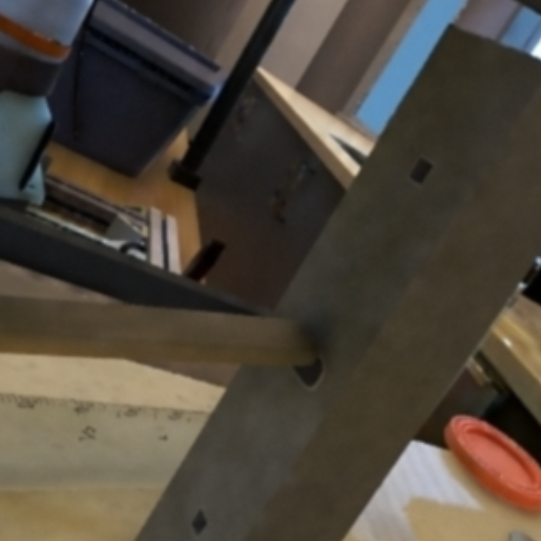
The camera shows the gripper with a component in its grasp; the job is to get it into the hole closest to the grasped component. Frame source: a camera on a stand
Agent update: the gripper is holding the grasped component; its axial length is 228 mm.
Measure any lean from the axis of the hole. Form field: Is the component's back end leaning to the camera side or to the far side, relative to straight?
The back end leans 3° to the far side.
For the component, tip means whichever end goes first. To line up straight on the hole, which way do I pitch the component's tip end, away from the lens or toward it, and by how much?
Away from the lens, 3°
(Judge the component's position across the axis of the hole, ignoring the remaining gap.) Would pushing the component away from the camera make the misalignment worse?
No
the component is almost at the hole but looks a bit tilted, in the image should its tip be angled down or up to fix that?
its tip should be angled down.
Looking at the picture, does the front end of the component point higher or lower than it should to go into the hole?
higher
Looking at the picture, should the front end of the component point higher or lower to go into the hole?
lower
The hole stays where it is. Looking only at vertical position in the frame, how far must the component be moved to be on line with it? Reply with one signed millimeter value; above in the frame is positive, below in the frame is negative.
-3.8 mm
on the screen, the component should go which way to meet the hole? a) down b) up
a
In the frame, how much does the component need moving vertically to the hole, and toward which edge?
3.8 mm, toward the bottom edge
